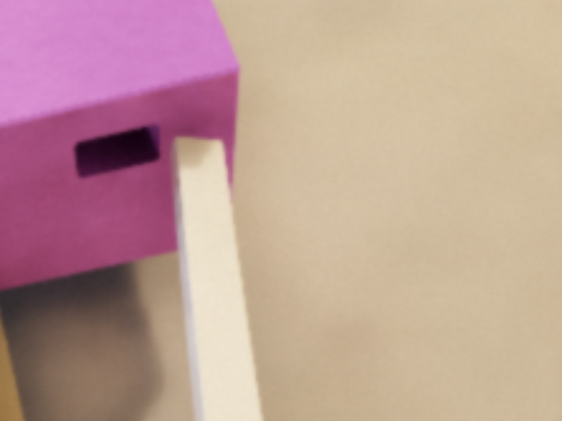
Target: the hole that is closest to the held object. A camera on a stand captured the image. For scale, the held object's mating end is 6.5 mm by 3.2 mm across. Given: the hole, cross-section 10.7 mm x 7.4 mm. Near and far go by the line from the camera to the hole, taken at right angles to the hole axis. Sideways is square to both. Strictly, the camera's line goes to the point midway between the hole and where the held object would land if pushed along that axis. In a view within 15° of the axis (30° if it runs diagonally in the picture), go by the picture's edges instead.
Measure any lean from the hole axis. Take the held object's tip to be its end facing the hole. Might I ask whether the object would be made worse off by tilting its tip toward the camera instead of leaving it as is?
No
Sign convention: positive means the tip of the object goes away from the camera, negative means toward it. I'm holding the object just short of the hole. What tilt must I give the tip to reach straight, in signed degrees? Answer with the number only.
-10.0
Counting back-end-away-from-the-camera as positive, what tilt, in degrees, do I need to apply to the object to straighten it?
10.0 degrees
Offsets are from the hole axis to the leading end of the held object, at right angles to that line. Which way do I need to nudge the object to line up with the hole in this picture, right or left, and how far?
Left, 9 mm
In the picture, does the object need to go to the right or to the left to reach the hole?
It needs to go to the left.
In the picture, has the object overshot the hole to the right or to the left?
It has overshot to the right.
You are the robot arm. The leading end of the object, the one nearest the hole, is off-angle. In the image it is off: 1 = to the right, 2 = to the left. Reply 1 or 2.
1
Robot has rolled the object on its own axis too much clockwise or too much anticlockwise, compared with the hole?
clockwise
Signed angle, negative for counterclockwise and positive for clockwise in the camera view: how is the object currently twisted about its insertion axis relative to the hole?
14.0°
